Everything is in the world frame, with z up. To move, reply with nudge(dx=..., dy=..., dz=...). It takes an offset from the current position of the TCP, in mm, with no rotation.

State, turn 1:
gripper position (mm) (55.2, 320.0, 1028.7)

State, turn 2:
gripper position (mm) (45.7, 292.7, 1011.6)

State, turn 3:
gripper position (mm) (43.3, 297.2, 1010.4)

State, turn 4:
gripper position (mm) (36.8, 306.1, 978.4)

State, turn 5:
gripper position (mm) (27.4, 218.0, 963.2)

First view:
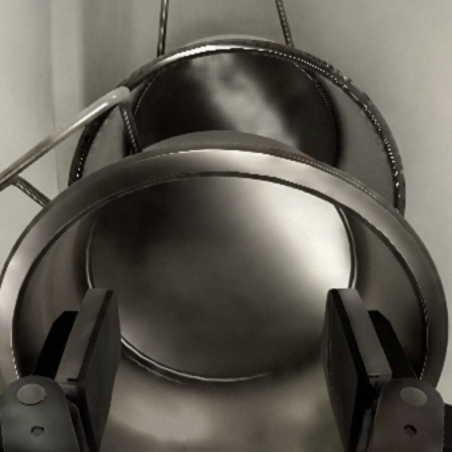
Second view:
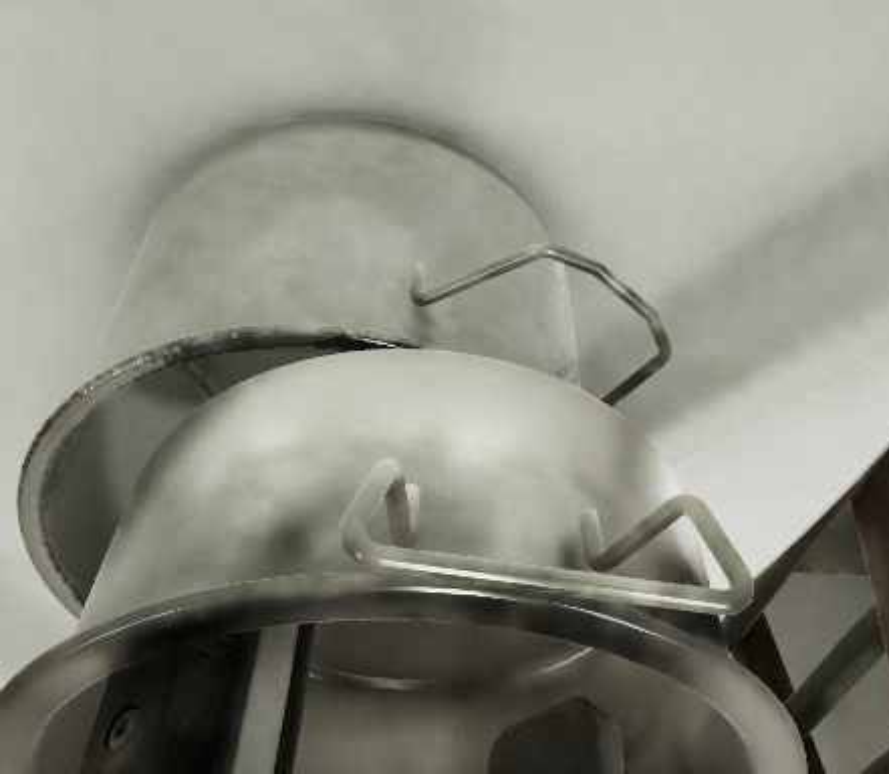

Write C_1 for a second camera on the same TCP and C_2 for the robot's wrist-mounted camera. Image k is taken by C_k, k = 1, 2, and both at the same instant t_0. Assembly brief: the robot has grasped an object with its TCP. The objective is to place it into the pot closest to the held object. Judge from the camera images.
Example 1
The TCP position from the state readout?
(27.4, 218.0, 963.2)

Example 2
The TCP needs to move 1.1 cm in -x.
nudge(dx=-11.0, dy=0.0, dz=0.0)

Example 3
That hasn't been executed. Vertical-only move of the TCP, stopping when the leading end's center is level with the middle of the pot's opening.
nudge(dx=0.0, dy=0.0, dz=-2.8)
